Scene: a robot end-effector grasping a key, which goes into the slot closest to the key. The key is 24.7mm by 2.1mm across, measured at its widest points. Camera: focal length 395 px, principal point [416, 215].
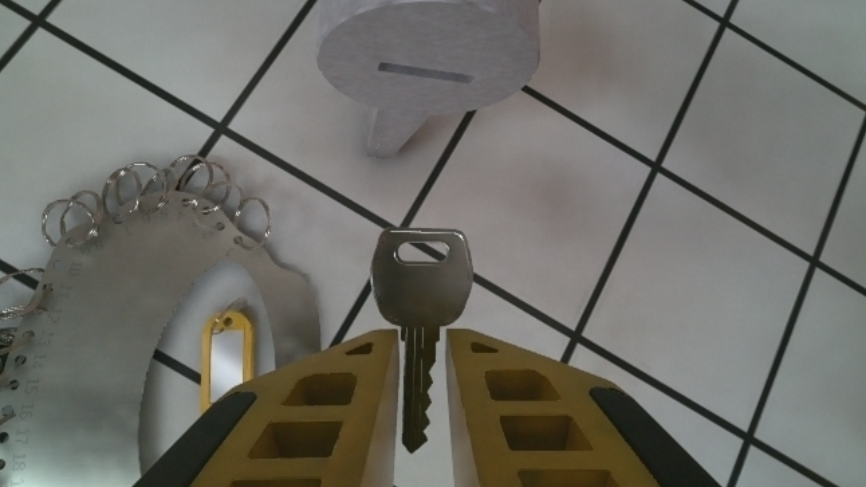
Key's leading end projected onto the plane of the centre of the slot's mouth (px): [426, 56]

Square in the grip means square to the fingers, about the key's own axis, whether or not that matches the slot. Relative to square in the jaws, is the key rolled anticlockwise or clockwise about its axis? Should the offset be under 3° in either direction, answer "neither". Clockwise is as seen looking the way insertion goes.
Clockwise

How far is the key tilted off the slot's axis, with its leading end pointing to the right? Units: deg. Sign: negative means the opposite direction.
1
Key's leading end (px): [423, 228]
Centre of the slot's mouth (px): [427, 73]

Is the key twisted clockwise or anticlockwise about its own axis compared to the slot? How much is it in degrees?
Anticlockwise, 9°

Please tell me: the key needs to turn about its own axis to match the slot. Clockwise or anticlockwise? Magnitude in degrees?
Clockwise, 9°

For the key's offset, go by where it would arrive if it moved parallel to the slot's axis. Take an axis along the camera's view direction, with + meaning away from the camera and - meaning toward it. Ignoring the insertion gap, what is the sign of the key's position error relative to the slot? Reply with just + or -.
-
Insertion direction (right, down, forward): [0.02, -0.99, 0.14]

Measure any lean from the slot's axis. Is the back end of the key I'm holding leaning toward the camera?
No.

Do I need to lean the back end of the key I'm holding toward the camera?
Yes.
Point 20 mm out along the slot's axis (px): [425, 142]
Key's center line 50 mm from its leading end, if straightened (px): [419, 450]
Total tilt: 5°
